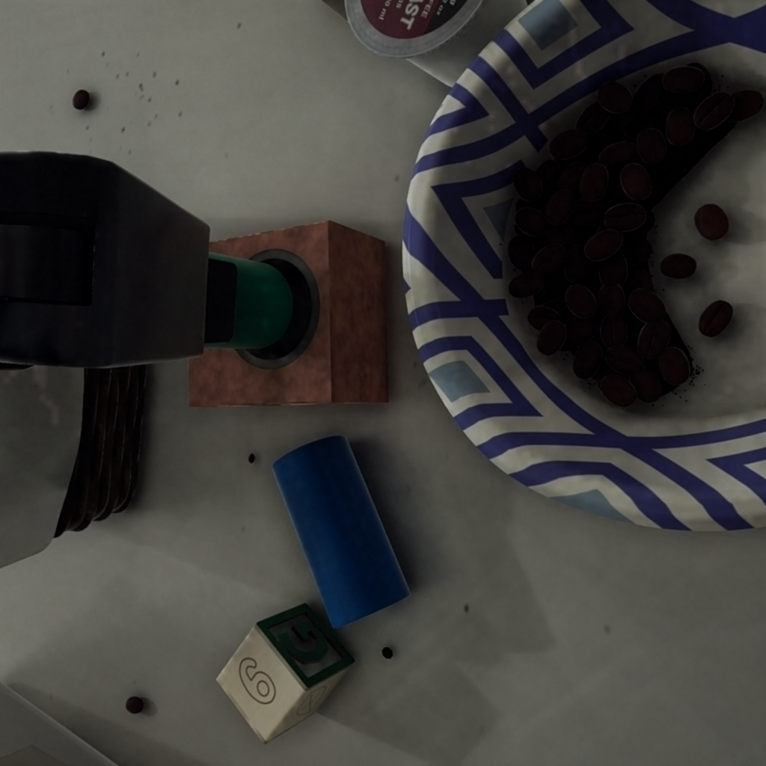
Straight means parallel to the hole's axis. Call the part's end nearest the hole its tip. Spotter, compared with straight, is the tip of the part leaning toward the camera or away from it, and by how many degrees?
Away from the camera, 6°
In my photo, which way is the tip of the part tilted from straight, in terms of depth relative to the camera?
Away from the camera
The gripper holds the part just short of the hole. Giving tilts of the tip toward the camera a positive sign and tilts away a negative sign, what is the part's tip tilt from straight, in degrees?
-6°
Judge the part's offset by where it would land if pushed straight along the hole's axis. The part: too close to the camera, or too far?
Too far
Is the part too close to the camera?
No.
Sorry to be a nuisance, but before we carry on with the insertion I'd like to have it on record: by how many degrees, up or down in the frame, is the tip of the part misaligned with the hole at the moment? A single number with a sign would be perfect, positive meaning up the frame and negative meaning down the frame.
+2°
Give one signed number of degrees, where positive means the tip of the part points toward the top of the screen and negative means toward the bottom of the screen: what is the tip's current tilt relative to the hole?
2
